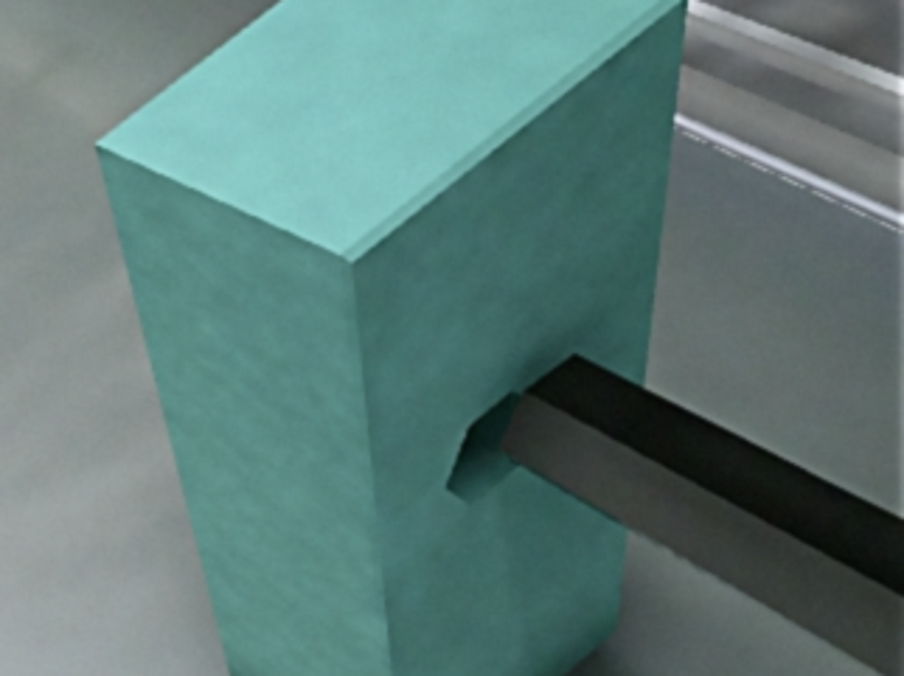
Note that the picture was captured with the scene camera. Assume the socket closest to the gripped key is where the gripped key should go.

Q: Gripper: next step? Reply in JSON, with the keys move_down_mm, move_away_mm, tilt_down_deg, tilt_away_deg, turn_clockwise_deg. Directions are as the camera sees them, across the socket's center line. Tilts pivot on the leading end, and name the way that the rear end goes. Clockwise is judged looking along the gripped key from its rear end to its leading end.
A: {"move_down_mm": 3.7, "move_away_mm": -1.0, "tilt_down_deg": -2, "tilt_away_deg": 2, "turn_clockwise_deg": 0}
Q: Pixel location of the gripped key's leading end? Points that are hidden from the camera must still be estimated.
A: (547, 411)
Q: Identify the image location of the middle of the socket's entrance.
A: (494, 446)
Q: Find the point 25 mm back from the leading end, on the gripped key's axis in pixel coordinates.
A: (895, 601)
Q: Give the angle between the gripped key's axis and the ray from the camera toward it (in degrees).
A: 62 degrees
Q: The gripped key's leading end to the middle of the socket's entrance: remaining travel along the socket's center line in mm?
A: 1.4 mm
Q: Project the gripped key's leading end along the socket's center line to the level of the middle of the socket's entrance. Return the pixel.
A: (531, 403)
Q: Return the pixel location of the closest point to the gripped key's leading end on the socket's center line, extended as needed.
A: (511, 455)
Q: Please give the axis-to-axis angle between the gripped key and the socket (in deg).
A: 3 degrees
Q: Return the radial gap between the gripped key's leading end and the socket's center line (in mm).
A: 3.8 mm
